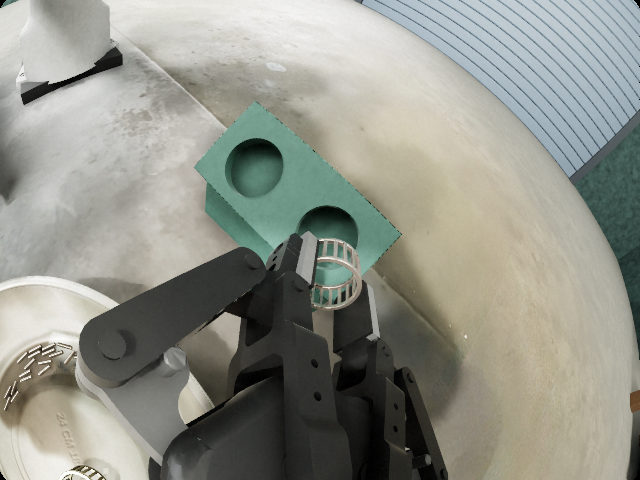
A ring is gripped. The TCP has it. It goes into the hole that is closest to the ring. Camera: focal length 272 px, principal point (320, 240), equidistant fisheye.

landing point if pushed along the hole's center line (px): (329, 260)
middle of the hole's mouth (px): (327, 237)

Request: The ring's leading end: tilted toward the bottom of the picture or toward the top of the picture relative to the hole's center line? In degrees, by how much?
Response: up, 29°

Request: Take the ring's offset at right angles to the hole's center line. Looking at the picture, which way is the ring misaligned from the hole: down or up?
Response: Down
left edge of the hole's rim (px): (294, 237)
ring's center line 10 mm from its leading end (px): (327, 276)
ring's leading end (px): (328, 264)
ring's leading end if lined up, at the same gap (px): (326, 238)

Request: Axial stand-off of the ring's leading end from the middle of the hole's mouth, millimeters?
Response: Unclear when looking along the axis: about 7 to 24 mm. A side view would help.
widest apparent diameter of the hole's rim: 65 px
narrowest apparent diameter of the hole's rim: 64 px
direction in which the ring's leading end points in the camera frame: [0.07, -0.51, 0.85]
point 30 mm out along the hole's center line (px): (325, 239)
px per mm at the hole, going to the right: 1.7
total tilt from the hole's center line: 29°
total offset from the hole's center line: 14 mm
